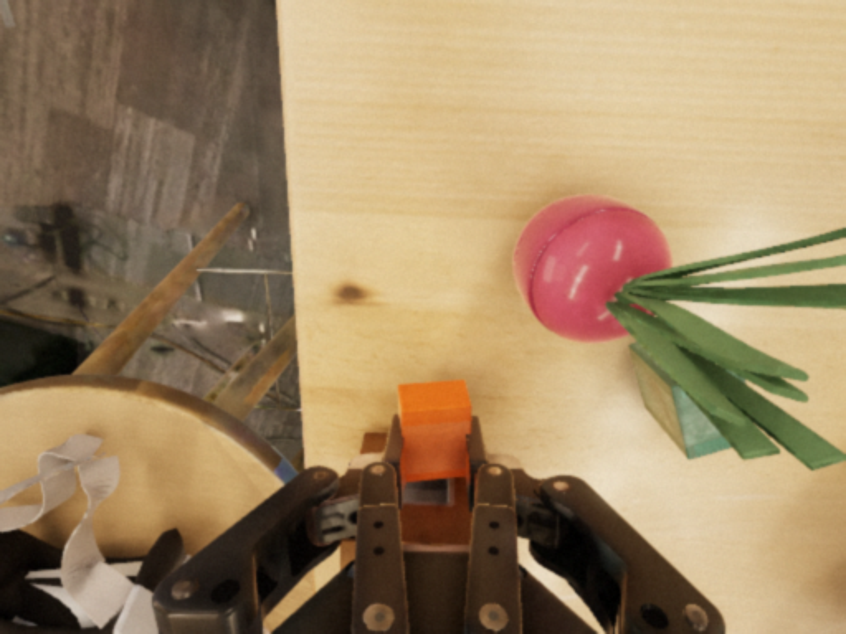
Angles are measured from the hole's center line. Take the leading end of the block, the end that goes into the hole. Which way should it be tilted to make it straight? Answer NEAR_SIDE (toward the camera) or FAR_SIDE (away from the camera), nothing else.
NEAR_SIDE
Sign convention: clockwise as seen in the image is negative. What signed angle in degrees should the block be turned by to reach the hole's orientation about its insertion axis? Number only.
-7
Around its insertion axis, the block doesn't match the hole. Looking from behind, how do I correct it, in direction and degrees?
Clockwise by 7°
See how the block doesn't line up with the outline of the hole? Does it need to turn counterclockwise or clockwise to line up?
clockwise
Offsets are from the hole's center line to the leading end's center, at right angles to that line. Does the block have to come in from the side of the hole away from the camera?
Yes
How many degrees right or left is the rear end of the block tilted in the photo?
3° left.
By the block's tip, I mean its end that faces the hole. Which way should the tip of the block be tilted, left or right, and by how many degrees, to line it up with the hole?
Left, 3 degrees
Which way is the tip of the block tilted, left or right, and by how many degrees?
Right, 3 degrees
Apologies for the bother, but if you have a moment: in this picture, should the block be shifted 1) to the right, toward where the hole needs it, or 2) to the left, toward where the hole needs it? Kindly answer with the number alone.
2
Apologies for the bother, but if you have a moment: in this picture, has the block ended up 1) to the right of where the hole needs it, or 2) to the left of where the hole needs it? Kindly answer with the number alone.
1
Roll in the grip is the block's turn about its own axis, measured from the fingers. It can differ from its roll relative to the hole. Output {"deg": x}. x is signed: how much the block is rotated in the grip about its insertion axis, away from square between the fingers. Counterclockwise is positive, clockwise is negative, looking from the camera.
{"deg": 8}
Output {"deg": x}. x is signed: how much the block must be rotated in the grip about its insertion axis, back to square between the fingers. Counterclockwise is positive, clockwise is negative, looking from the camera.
{"deg": -8}
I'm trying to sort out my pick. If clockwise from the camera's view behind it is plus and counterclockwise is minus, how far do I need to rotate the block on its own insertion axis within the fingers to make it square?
8°
